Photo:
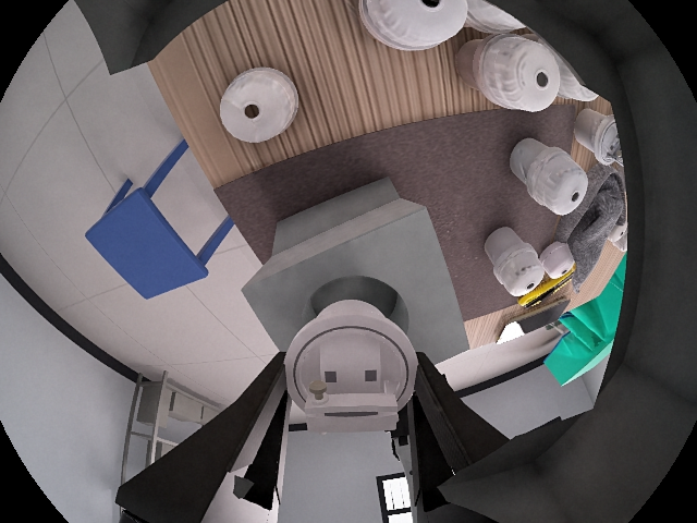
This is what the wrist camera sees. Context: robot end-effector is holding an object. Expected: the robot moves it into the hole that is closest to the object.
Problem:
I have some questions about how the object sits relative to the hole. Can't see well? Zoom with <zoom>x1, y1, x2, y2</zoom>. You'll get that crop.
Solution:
<zoom>190, 260, 450, 520</zoom>
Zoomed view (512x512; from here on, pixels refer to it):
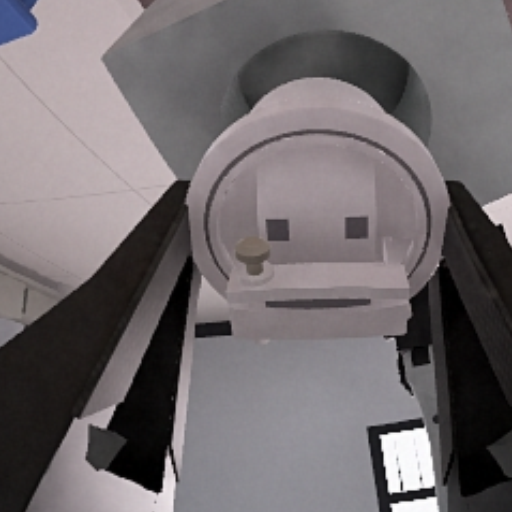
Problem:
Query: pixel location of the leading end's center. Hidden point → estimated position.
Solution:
(317, 152)
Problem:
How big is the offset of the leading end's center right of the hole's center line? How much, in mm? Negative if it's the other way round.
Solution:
-2.4
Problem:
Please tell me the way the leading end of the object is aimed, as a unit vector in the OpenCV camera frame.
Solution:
[0.01, -0.12, 0.99]
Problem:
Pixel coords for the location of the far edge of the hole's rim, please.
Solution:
(328, 212)
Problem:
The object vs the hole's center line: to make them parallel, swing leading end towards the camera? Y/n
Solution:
yes
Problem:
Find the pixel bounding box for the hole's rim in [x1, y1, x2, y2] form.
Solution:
[220, 30, 431, 211]
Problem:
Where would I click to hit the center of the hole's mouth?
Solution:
(326, 130)
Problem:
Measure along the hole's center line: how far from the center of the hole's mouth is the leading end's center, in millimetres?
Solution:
4.9 mm
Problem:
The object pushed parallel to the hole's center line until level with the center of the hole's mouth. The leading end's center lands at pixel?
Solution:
(317, 141)
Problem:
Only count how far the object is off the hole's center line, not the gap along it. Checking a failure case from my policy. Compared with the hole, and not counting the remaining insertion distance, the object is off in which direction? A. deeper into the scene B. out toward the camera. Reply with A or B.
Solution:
A
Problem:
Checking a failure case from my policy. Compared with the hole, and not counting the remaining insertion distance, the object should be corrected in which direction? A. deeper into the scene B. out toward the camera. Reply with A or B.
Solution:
B
